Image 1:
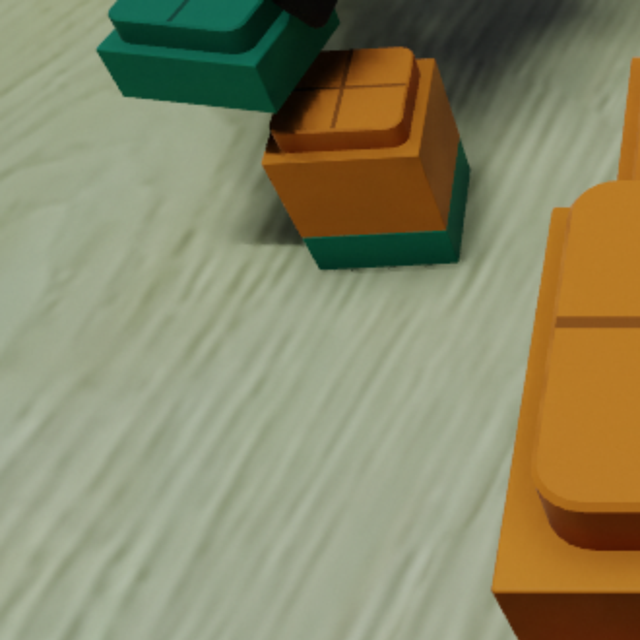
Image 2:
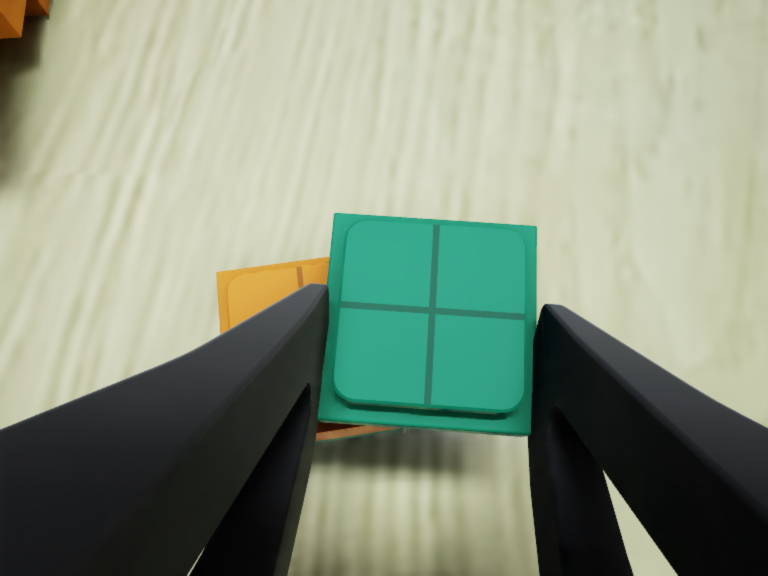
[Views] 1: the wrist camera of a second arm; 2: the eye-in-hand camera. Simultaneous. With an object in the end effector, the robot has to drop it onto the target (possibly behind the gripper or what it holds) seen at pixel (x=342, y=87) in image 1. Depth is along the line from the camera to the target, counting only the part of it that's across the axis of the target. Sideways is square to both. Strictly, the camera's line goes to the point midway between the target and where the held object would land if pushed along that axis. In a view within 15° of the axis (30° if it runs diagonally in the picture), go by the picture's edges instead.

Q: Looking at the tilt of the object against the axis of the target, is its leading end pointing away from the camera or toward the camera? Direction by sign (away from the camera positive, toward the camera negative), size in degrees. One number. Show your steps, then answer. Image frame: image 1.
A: If it were straight, the object would be seen about 61° from end-on
It's seen about 63° from end-on
Its top leans 63 - 61 = 2° away from the camera, so its leading end points toward the camera
Final answer: -2
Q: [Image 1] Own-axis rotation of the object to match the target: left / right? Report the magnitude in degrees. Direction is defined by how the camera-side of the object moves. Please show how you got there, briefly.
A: Across its leading end, its midline runs from [162, 51] to [310, 66]
Matched to the target, that would run from [155, 60] to [315, 56]
So it's rolled about 13° left
Final answer: 13 degrees right
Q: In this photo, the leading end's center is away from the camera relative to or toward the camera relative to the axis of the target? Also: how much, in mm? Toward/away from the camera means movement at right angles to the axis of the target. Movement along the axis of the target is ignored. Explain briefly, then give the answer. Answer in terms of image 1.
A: Image 1: leading end at [235, 58], target at [342, 87]
Image 2: leading end at [425, 330], target at [306, 336]
Let g be the gap along the axis, d the offset away from image 1's camera, and s the offset to the right in image 1
s ≈ -16.7 mm
In image 1 it looks 9.8 mm out along the axis: 0.85 g + 0.52 d + 0.02 s = 9.8
In image 2 it looks -8.0 mm out along the axis: 0.25 g - 0.96 d - 0.08 s = -8.0
Solving: g = 5.2 mm, d = 11.1 mm
Final answer: 11.1 mm away
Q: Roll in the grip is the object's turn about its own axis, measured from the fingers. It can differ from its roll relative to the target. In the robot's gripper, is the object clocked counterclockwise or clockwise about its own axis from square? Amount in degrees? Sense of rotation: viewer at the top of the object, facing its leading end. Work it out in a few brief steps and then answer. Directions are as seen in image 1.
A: Across its leading end, its midline runs from [162, 51] to [310, 66]
Square in the fingers, that would run from [163, 50] to [309, 67]
So it's rolled about 1° counterclockwise
Final answer: 1 degree counterclockwise
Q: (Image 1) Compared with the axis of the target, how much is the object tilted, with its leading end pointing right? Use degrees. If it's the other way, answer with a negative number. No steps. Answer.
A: -2
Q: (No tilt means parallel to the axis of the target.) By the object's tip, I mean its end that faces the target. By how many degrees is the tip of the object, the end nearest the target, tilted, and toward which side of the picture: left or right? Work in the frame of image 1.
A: 2° to the left
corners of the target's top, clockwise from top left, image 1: [288, 50], [415, 44], [400, 126], [263, 133]
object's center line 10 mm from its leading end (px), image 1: [212, 8]
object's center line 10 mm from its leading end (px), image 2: [430, 317]
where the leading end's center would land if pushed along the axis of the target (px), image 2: [423, 337]
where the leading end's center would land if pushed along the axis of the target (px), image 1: [248, 82]
